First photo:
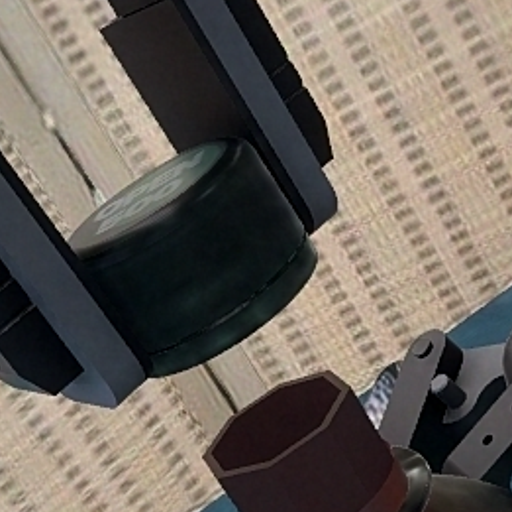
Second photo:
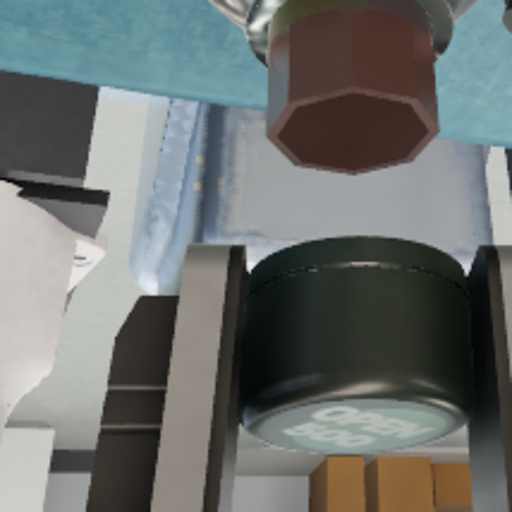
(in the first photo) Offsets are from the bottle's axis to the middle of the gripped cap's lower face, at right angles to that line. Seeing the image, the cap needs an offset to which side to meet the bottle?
The left

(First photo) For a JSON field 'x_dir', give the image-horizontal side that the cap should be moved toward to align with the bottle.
left

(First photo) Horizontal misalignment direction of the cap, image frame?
right

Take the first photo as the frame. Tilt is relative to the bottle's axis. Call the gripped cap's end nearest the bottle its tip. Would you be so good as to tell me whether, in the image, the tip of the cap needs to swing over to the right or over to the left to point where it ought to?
It needs to swing 1.5° over to the left.

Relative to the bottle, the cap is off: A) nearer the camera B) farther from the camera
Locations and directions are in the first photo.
A
